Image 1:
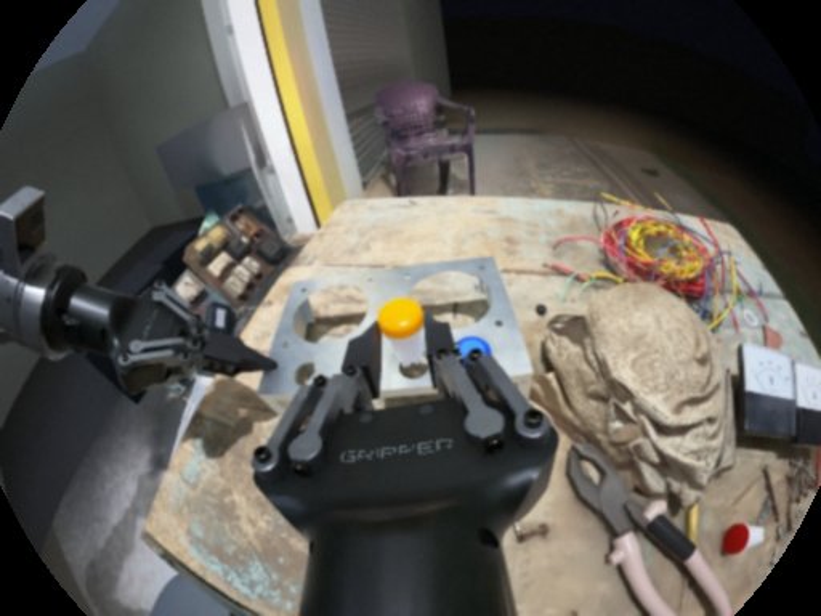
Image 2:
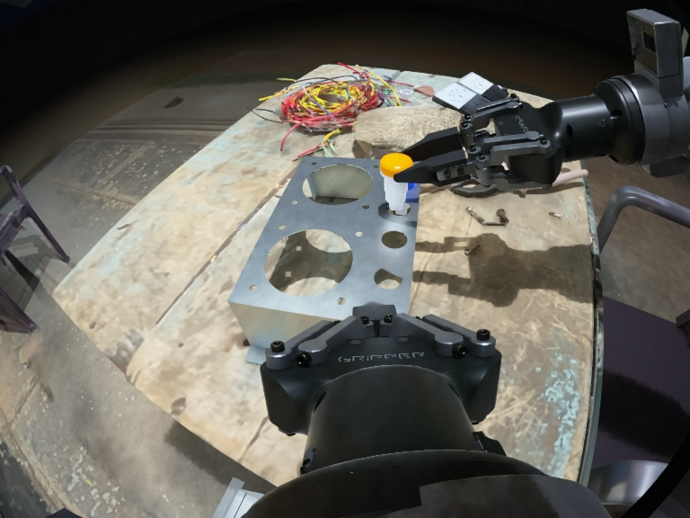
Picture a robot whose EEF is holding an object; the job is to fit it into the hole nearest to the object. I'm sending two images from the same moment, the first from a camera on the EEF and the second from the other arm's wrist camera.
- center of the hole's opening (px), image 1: (413, 365)
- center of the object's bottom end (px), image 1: (411, 359)
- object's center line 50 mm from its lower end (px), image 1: (398, 310)
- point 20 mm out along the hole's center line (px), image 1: (410, 348)
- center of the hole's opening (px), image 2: (399, 208)
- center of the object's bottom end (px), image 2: (395, 206)
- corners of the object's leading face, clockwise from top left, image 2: (388, 201), (400, 201), (402, 210), (389, 211)
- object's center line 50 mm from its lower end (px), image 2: (396, 159)
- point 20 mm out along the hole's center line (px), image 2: (399, 190)
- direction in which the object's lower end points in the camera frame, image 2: [0.08, 0.65, 0.75]
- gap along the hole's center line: 2.9 mm
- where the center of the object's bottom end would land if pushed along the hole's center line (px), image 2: (395, 208)
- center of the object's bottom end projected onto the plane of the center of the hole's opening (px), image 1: (412, 362)
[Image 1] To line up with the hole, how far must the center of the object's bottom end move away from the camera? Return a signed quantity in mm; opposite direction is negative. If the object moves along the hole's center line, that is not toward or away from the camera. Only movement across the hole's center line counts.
-3.5
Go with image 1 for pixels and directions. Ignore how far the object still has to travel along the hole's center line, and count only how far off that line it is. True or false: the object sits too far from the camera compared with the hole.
True
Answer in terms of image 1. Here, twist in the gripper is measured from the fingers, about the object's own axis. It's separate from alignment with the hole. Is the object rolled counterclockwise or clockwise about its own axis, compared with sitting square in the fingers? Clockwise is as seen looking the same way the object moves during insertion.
counterclockwise
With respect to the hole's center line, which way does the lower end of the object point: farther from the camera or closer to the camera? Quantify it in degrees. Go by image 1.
0°
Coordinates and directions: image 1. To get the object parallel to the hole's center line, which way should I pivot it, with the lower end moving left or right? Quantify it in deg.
left, 1°
